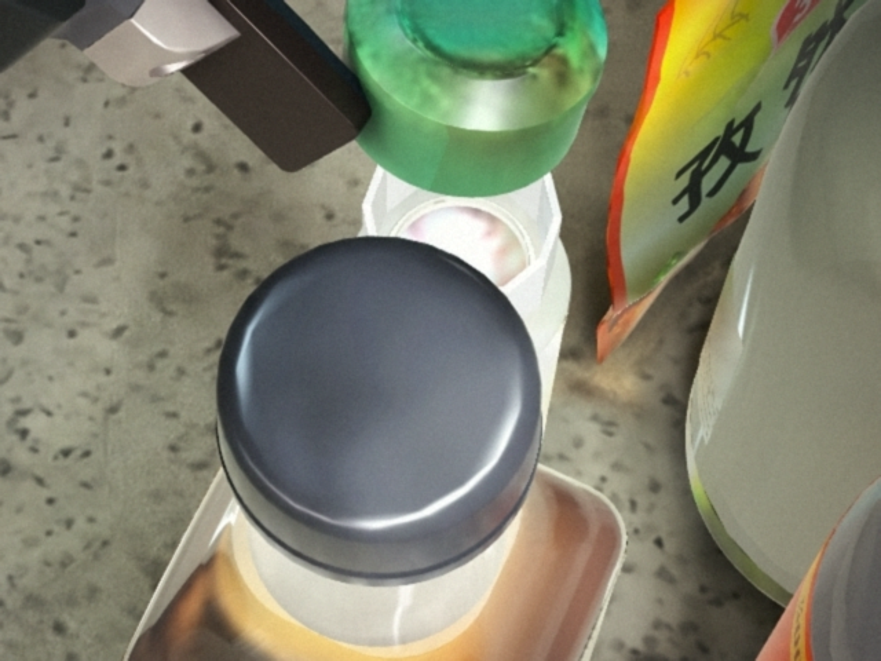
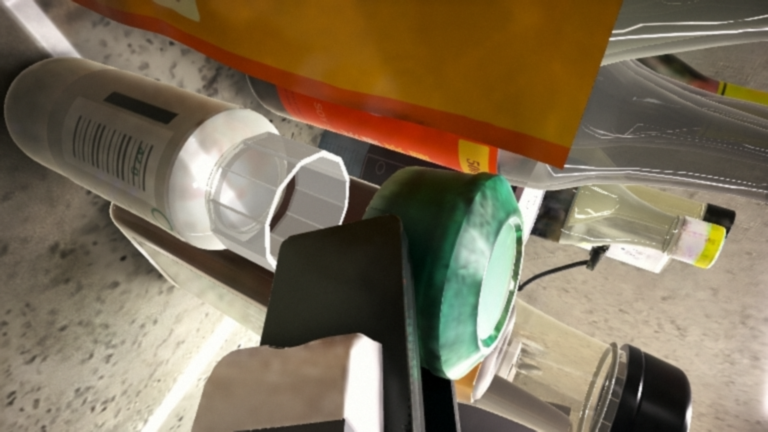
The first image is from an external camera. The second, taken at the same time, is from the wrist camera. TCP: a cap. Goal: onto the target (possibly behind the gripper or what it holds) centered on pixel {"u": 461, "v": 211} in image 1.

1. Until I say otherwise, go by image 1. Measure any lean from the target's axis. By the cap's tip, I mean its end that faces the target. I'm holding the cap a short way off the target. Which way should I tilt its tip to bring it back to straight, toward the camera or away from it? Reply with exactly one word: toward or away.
away
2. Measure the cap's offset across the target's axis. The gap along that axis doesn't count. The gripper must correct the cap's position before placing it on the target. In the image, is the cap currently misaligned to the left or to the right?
To the left
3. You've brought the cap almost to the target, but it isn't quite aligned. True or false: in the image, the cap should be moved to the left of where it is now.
False
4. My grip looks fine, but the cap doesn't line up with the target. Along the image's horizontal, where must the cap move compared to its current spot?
To the right of it.
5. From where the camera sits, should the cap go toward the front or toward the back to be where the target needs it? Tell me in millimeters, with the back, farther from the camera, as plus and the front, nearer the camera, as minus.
-6.2 mm
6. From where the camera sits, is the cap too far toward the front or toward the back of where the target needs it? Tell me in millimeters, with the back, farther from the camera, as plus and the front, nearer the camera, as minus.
+6.2 mm
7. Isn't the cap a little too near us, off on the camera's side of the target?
No
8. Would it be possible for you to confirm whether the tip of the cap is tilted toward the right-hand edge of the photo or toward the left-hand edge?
It is tilted toward the left-hand edge.
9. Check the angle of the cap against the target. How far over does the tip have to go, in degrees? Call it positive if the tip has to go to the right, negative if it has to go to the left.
+7°
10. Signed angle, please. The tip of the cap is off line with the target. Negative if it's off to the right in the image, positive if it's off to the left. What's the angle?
7°
